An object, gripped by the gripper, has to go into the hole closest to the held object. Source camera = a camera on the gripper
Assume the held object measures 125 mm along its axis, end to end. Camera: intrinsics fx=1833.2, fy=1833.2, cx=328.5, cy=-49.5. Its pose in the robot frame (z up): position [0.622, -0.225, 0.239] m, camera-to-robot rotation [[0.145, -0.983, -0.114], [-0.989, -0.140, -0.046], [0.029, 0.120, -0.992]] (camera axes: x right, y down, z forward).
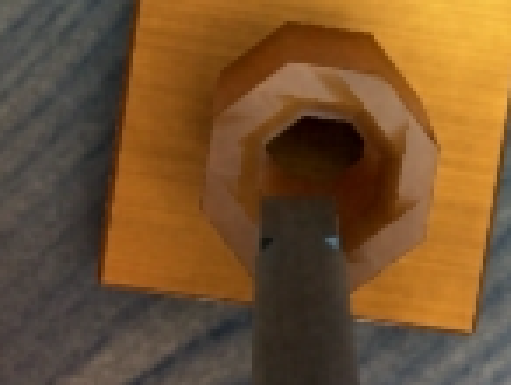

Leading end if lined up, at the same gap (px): [322, 202]

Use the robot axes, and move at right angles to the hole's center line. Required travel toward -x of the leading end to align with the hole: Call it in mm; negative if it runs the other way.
-3

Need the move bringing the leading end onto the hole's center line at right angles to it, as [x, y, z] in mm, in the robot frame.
[2.6, -2.2, 0.0]

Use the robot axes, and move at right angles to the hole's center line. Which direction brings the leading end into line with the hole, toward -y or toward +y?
-y

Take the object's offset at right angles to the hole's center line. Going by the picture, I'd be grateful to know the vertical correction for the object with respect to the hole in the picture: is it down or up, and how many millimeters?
Up, 2 mm

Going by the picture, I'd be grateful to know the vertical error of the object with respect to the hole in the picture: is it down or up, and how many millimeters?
Down, 2 mm
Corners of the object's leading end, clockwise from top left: [264, 192], [330, 190], [331, 252], [266, 254]
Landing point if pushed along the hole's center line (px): [297, 198]

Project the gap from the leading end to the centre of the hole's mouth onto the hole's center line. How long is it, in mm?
Hard to tell from nearly end-on: probably 7 to 29 mm. A side view would settle it.

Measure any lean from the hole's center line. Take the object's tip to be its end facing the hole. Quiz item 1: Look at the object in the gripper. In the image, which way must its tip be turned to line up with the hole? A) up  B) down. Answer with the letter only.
B

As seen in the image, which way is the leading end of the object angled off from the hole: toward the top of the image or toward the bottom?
top
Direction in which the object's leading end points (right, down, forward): [-0.03, -0.19, 0.98]
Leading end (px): [298, 222]
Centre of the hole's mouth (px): [319, 179]

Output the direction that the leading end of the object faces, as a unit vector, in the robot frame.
[0.07, 0.01, -1.00]

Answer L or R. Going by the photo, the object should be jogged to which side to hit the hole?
R
